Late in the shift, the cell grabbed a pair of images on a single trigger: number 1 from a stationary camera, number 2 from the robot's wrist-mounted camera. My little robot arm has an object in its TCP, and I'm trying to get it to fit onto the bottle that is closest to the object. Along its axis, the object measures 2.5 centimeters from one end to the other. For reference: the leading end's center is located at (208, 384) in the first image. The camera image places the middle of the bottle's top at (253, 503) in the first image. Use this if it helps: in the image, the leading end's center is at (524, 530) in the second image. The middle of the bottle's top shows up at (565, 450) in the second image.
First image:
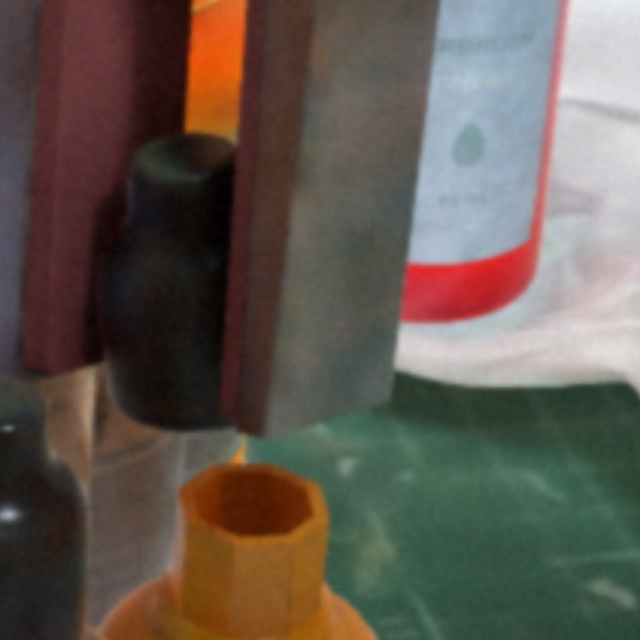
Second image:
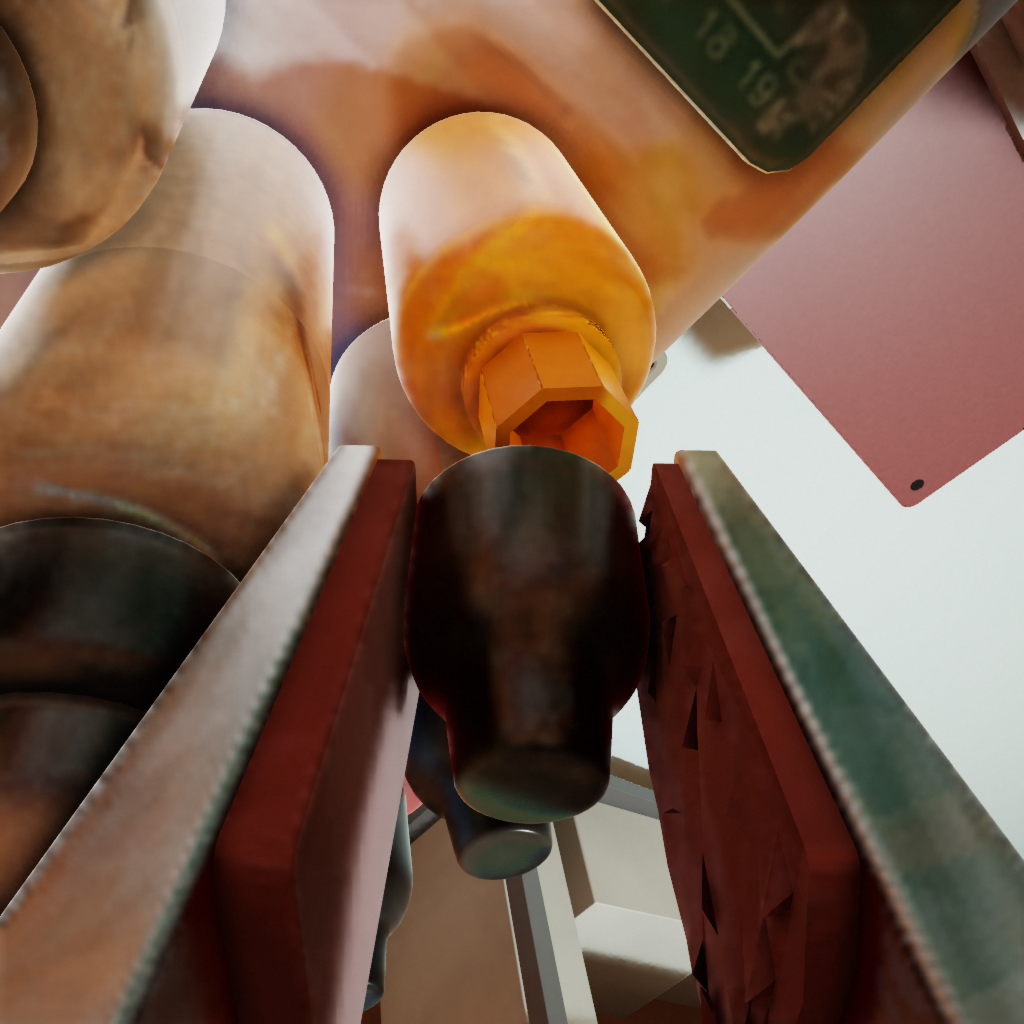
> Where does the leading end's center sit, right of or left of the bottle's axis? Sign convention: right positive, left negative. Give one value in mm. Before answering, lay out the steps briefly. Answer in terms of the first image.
Leading end at (208, 384), bottle at (253, 503)
Gap along the axis ≈ 11.2 mm
Pushed straight on, it lands at (200, 482)
Its miss has a component of 54.4 px left
Scale that way ≈ 10.27 px/mm
Offset = 54.4 / 10.27 = 5.3 mm
Answer: -5.3
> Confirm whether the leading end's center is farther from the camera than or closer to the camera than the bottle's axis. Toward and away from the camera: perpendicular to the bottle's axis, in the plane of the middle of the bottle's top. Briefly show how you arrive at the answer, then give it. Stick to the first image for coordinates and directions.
The first image: leading end at (208, 384), bottle at (253, 503)
The second image: leading end at (524, 530), bottle at (565, 450)
Let g be the gap along the axis, d the offset away from the first image's camera, and s the offset to the right in the first image
s ≈ -5.3 mm
In the first image it looks 11.0 mm out along the axis: 0.84 g + 0.55 d = 11.0
In the second image it looks 5.3 mm out along the axis: 0.61 g - 0.78 d - 0.16 s = 5.3
Solving: g = 11.1 mm, d = 3.0 mm
Answer: farther
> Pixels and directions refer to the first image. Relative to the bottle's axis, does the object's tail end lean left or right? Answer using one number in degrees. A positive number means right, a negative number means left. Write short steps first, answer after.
Leading end at (208, 384)
20 mm back along its center line: (187, 198)
If it were straight, that would be at (222, 203)
The difference has a component of 35.4 px left
At about 10.64 px/mm, that's 35.4 / 10.64 = 3.3 mm
Its tail end leans asin(3.3 / 20) = 9° that way, so its leading end points right
Answer: -9
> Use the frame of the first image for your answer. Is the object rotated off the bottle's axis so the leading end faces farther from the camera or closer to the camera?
closer
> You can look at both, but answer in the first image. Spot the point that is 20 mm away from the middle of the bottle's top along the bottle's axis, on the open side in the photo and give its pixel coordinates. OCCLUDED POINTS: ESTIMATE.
(268, 326)
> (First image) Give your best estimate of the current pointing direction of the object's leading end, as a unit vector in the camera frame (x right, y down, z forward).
[0.11, 0.87, 0.48]
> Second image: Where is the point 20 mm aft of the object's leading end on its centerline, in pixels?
(526, 726)
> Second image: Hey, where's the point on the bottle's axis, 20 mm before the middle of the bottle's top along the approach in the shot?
(618, 592)
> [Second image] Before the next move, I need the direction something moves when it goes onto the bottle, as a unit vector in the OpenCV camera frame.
[-0.16, -0.62, 0.76]
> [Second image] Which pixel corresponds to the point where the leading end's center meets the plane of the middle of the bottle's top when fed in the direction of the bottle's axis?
(503, 456)
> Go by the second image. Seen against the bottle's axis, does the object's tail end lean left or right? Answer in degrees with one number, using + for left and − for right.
+10
